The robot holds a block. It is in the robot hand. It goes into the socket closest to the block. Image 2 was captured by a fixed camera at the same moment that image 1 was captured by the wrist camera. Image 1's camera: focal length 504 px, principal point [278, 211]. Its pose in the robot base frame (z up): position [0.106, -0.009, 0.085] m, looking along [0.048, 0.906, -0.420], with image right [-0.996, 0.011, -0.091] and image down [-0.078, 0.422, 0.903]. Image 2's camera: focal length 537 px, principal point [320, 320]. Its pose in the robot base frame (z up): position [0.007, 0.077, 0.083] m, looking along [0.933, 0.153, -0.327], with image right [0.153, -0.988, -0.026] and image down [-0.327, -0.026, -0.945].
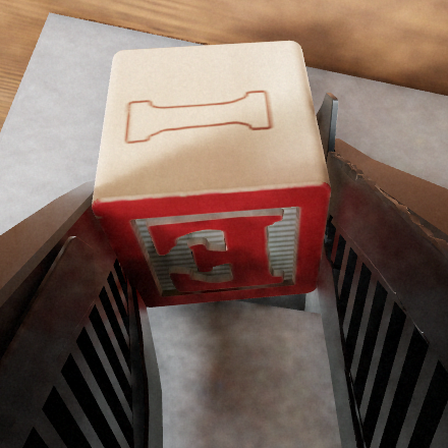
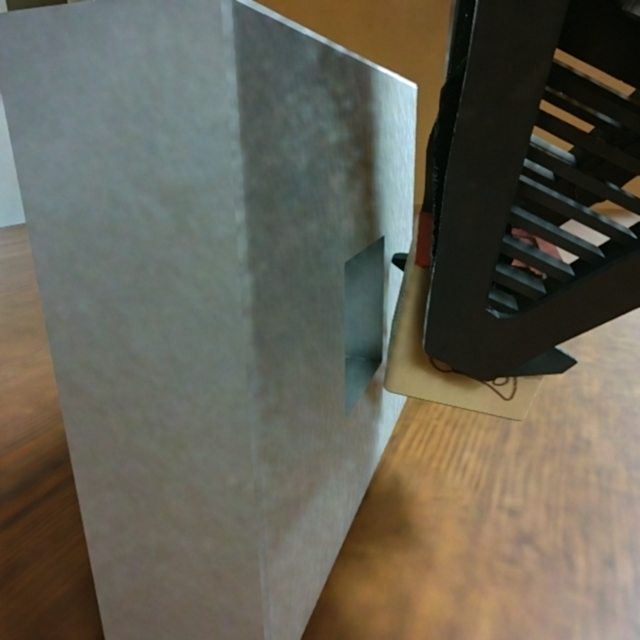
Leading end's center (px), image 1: [226, 229]
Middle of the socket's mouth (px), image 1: [251, 224]
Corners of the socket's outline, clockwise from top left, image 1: [186, 143], [332, 170], [322, 313], [155, 288]
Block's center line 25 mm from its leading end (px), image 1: [212, 133]
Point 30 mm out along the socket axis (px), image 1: [276, 149]
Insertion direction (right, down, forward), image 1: [-0.17, 0.40, 0.90]
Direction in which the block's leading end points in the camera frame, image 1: [-0.01, 0.59, 0.81]
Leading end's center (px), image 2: [400, 296]
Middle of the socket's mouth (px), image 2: [366, 320]
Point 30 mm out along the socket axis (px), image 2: [514, 333]
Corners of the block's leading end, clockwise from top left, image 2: [418, 209], [414, 263], [381, 391], [391, 320]
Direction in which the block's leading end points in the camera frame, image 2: [-0.97, -0.21, 0.09]
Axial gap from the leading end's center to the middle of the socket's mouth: 6 mm
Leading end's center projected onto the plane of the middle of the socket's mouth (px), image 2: [372, 294]
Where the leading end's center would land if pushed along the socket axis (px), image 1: [223, 240]
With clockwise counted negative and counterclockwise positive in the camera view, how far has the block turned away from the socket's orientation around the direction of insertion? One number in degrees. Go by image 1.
+11°
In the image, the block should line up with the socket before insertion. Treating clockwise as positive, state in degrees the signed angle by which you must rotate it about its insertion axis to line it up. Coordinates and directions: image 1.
+11°
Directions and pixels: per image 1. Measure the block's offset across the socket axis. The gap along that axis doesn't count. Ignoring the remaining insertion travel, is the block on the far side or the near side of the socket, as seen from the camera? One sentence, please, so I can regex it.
It is on the near side.
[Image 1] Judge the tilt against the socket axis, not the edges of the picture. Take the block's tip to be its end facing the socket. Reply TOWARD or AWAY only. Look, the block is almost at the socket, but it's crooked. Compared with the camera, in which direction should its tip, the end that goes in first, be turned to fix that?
AWAY
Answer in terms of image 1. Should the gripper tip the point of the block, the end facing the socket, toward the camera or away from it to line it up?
Away from it
